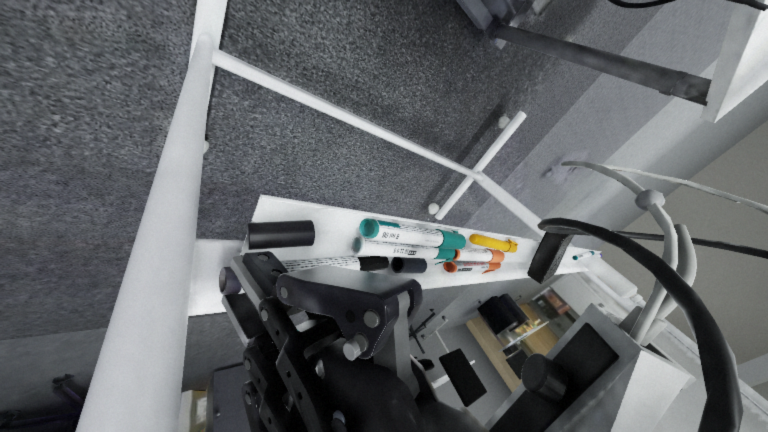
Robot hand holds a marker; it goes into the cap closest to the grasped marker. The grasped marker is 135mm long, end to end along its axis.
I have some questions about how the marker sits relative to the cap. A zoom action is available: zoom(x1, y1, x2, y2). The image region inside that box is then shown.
zoom(340, 210, 440, 310)
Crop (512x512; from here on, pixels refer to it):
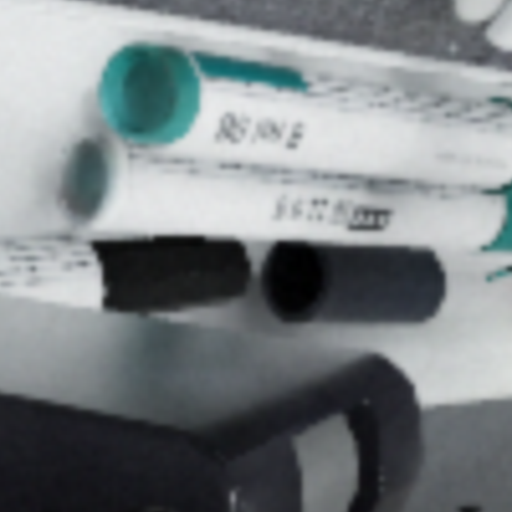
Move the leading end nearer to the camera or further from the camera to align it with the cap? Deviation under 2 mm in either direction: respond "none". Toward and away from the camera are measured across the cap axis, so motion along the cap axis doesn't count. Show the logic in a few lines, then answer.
Leading end at (224, 267), cap at (295, 276)
Gap along the axis ≈ 25.5 mm
Pushed straight in, it lands at (313, 273)
Its miss has a component of 17.8 px nearer to the camera
Scale that way ≈ 3.6 px/mm
Offset = 17.8 / 3.6 = 4.9 mm
=> Further
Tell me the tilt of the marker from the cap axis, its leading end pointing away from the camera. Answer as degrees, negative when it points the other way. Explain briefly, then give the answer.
If it were straight, the marker would be seen about 46° from end-on
It's seen about 43° from end-on
Its back end leans 46 - 43 = 3° nearer to the camera, so its leading end points further from the camera
=> 3
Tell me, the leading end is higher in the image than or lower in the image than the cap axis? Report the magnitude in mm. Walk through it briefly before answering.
Leading end at (224, 267), cap at (295, 276)
Gap along the axis ≈ 25.5 mm
Pushed straight in, it lands at (313, 273)
Its miss has a component of 3.8 px toward the top of the picture
Scale that way ≈ 4.94 px/mm
Offset = 3.8 / 4.94 = 0.8 mm
=> Higher, 0.8 mm
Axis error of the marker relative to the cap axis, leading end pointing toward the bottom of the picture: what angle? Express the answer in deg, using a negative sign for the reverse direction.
-7
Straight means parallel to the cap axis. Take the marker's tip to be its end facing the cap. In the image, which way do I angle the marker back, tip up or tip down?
Tip down
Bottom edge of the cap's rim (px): (293, 314)
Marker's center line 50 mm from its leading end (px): (13, 290)
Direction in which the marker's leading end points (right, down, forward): [0.68, 0.07, 0.73]
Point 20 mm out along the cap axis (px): (226, 271)
